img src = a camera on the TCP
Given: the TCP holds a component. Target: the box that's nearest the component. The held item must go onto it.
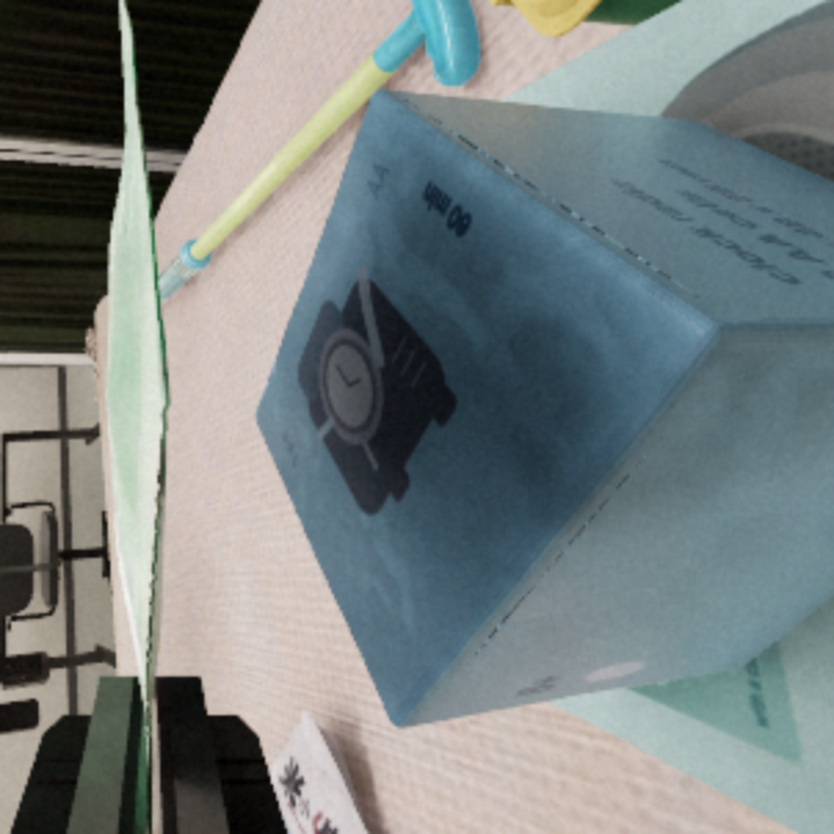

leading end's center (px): [155, 400]
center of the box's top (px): [379, 394]
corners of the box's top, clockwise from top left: [370, 83], [719, 335], [389, 736], [249, 416]
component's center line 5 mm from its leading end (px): [123, 401]
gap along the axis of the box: 39.8 mm
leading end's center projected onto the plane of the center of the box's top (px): [376, 392]
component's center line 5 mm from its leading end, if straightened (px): [124, 401]
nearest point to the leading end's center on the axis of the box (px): [157, 402]
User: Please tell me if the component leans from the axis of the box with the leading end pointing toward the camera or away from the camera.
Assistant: toward
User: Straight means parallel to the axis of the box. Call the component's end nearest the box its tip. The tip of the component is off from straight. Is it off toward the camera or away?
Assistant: toward
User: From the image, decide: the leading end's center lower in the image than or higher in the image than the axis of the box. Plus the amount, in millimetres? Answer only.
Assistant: 0.3 mm higher
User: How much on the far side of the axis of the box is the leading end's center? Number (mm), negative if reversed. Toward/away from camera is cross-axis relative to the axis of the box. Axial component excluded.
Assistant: 0.9
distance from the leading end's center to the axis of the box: 1.0 mm
